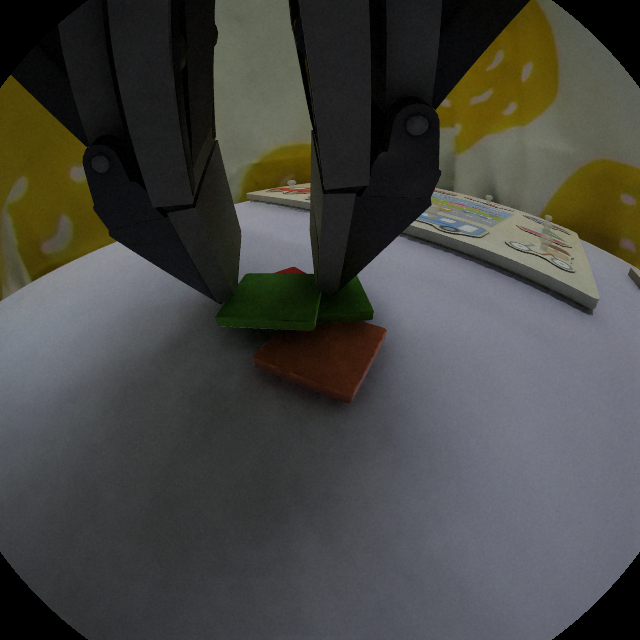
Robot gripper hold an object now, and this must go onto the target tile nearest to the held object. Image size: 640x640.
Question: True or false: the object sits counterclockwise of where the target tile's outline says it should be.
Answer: False.
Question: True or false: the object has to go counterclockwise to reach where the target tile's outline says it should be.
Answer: True.
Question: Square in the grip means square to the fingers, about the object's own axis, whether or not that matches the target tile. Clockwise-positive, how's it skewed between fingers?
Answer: +11.4°
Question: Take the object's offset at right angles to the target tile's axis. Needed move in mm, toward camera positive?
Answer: -5.2 mm
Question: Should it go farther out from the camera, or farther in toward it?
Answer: Farther out from the camera, 5.2 mm.
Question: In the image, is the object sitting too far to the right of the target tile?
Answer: No
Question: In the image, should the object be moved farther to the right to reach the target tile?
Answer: Yes
